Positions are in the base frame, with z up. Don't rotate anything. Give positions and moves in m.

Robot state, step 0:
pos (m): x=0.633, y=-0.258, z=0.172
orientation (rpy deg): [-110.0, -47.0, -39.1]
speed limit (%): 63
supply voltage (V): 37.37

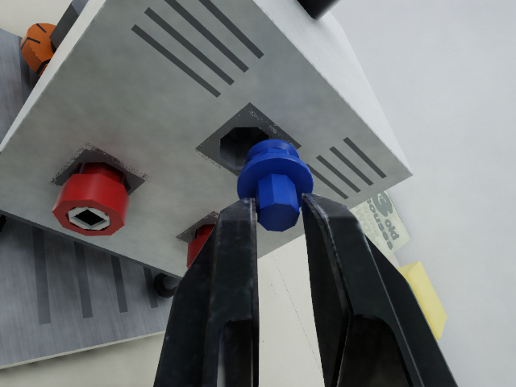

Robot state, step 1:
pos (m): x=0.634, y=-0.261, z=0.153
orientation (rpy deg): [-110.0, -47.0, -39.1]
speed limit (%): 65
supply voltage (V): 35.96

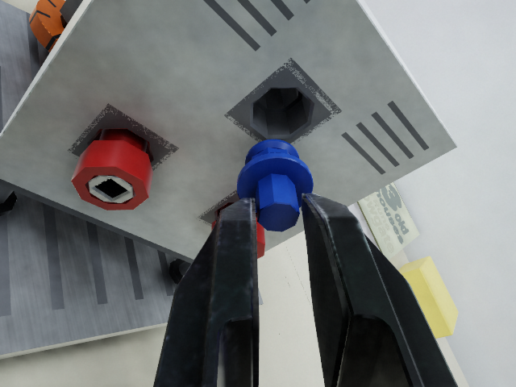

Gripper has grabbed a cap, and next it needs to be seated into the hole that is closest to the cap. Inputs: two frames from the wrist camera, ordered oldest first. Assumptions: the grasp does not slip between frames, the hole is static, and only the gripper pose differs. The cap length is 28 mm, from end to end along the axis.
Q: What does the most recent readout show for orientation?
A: [-110.0, -47.0, -39.1]
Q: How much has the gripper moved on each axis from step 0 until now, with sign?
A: x=0.001, y=-0.003, z=-0.019
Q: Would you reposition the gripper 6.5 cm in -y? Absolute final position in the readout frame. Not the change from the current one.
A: x=0.634, y=-0.326, z=0.153
